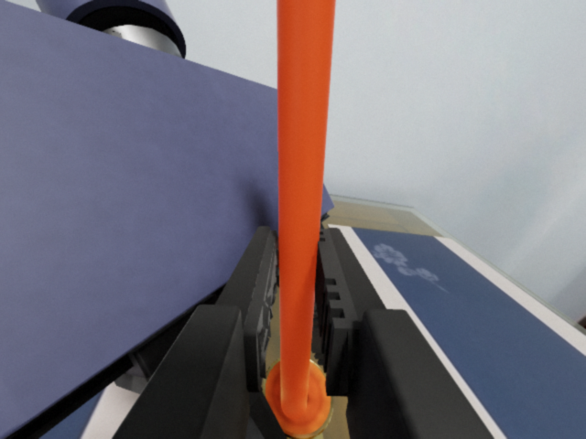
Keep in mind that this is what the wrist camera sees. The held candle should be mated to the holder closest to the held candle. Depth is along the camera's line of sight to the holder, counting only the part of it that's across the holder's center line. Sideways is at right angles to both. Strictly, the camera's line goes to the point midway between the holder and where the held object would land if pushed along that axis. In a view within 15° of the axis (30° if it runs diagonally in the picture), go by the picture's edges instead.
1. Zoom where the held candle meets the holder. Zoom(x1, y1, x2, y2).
zoom(210, 289, 360, 439)
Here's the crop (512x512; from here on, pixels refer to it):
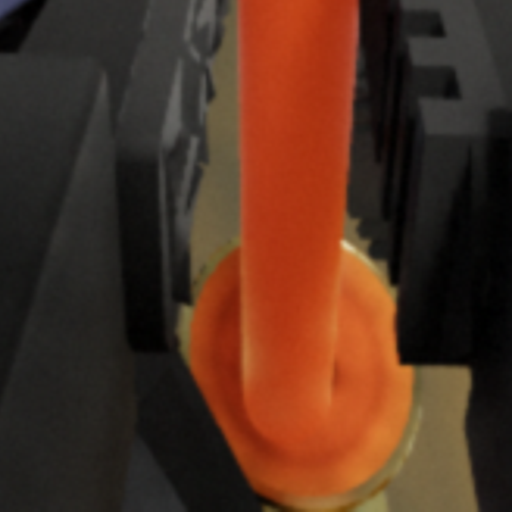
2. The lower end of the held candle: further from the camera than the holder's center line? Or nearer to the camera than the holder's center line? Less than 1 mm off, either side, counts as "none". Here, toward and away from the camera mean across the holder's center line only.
nearer
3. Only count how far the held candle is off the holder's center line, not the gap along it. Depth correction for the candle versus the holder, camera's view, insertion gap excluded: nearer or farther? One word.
farther
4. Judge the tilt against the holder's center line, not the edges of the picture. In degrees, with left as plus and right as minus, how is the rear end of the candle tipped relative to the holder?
+11°
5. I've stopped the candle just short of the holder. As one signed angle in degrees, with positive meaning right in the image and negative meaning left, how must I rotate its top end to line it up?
11°
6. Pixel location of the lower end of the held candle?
[287, 393]
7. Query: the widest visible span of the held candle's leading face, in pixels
104
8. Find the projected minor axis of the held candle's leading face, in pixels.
87
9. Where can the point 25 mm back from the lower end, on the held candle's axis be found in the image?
[290, 281]
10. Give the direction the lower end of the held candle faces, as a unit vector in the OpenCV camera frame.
[-0.01, 0.90, 0.44]
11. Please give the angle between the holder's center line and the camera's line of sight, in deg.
28
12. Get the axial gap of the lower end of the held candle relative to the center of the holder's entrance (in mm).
1.1
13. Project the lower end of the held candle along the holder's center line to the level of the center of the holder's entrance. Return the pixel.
[285, 397]
